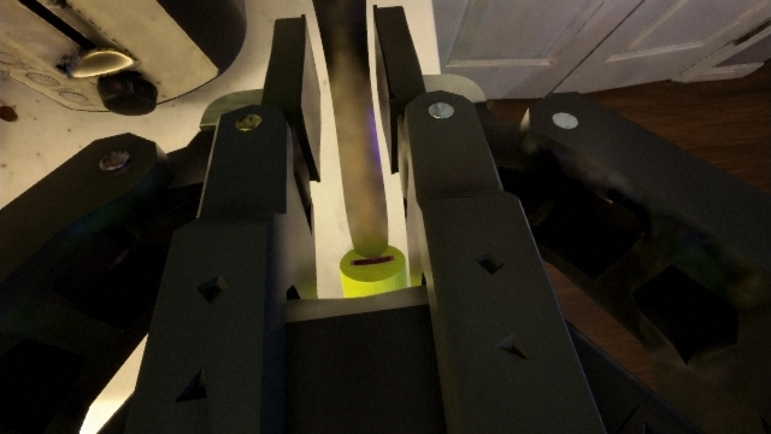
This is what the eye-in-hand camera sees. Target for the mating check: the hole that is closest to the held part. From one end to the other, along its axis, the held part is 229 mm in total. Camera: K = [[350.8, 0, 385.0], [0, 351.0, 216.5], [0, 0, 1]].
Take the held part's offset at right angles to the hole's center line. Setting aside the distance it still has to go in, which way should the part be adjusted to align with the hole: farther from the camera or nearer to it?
Farther
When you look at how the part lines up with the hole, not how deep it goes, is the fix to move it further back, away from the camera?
Yes
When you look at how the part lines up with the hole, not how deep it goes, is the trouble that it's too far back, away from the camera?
No
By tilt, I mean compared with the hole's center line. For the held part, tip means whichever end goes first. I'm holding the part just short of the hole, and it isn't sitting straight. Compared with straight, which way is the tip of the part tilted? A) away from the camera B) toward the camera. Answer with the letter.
A
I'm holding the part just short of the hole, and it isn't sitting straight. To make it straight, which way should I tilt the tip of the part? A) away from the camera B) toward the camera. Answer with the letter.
B
